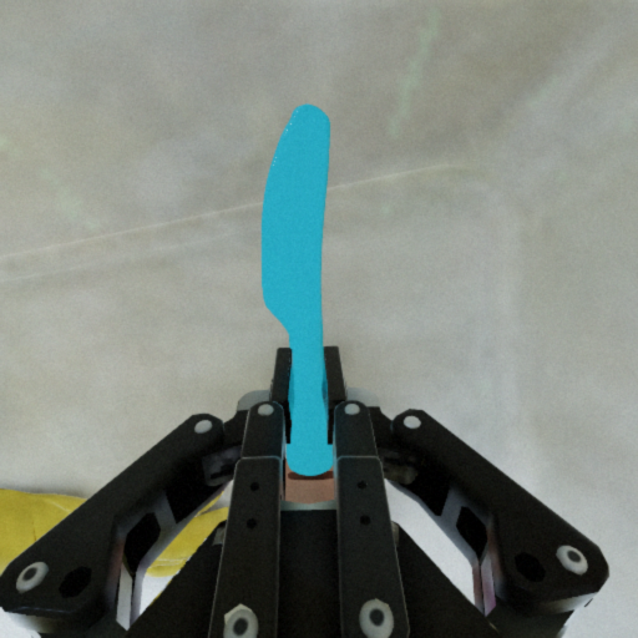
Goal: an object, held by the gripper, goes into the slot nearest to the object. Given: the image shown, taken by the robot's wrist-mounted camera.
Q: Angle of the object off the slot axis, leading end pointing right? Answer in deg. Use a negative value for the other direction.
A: 0
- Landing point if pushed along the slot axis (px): (311, 479)
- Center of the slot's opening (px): (311, 475)
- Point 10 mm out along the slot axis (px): (311, 460)
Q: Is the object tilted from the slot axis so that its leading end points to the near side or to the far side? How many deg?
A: Far side, 14°
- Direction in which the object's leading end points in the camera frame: [0.01, 0.87, 0.50]
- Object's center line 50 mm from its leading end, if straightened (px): (308, 391)
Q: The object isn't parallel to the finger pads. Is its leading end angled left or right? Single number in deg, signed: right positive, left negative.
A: 1
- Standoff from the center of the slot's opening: 5 mm
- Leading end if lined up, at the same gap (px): (311, 468)
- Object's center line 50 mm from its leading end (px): (308, 406)
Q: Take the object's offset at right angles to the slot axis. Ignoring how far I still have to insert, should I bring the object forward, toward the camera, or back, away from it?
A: I should bring it back.
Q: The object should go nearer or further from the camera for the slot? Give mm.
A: Further, 3 mm.
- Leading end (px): (310, 472)
